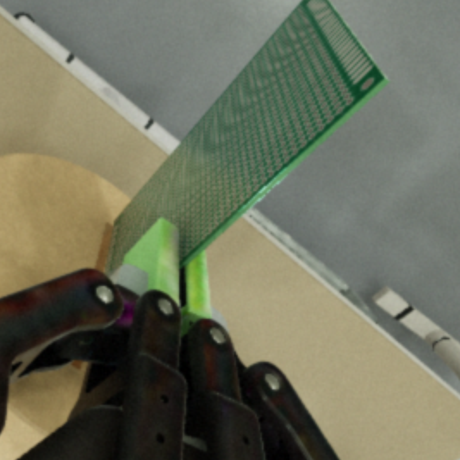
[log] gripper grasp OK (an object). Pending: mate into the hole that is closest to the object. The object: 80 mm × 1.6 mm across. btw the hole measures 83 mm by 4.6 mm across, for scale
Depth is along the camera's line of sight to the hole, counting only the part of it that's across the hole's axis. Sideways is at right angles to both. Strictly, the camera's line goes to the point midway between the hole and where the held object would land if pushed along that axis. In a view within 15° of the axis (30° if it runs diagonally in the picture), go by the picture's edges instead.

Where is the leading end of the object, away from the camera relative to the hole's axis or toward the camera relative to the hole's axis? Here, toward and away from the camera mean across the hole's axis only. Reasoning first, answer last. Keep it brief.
Leading end at (104, 276), hole at (95, 286)
Gap along the axis ≈ 5.3 mm
Pushed straight in, it lands at (97, 282)
Its miss has a component of 4.1 px away from the camera
Scale that way ≈ 1.52 px/mm
Offset = 4.1 / 1.52 = 2.7 mm
Final answer: Away
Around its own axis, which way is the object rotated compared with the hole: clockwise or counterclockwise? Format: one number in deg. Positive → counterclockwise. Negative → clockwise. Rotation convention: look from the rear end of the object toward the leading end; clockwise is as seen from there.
-1
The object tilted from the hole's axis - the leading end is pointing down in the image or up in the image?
Down
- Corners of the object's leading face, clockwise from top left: (114, 220), (117, 221), (92, 350), (88, 349)
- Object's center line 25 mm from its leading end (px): (138, 240)
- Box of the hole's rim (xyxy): [70, 221, 113, 370]
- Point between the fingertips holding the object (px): (164, 245)
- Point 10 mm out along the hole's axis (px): (109, 275)
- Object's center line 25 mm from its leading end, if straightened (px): (144, 247)
